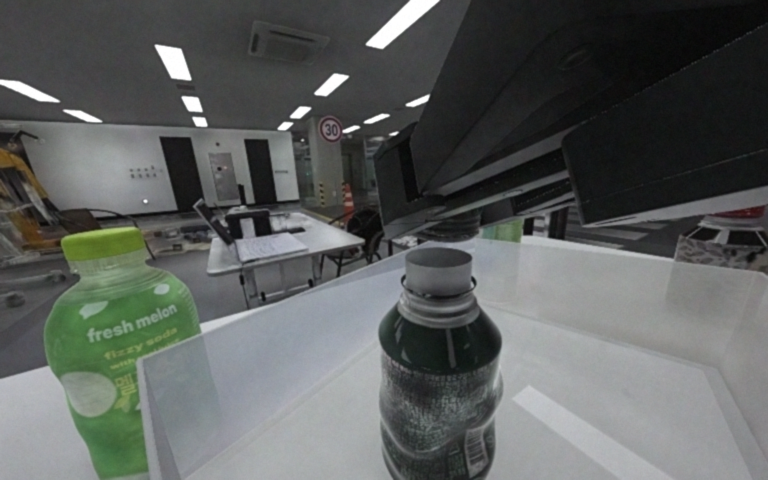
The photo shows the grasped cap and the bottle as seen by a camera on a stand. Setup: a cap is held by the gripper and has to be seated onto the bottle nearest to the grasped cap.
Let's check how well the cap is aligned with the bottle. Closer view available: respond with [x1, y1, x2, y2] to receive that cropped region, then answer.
[370, 180, 500, 310]
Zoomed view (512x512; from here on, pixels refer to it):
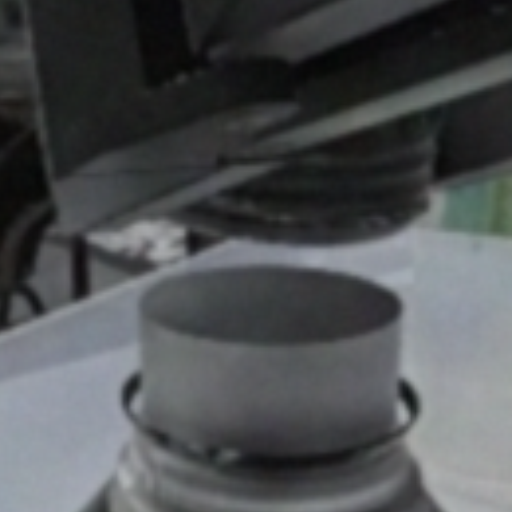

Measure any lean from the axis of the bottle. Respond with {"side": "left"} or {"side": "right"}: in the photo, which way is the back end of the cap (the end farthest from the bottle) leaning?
{"side": "right"}

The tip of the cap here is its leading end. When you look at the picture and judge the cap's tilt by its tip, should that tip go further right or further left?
The tip should go further right.

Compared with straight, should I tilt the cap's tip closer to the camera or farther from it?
Closer to the camera.

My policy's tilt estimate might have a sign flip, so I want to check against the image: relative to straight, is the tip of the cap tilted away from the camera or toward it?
The tip is tilted away from the camera.

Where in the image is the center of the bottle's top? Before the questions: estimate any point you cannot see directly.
[267, 300]

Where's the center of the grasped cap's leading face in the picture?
[266, 200]

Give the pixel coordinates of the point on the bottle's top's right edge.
[403, 301]

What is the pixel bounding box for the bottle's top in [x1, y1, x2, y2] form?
[138, 264, 402, 345]

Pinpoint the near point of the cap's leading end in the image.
[265, 249]

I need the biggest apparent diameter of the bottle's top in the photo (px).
264

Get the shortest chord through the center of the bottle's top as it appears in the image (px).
81

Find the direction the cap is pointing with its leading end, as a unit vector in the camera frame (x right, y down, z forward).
[-0.05, 0.94, 0.33]

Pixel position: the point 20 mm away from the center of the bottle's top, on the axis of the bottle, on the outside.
[267, 148]

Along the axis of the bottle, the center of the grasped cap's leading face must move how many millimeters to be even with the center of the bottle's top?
13.3 mm

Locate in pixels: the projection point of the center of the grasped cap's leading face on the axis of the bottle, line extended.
[267, 200]

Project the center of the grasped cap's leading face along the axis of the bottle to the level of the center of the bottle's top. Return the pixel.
[266, 300]

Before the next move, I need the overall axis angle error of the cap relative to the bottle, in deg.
8
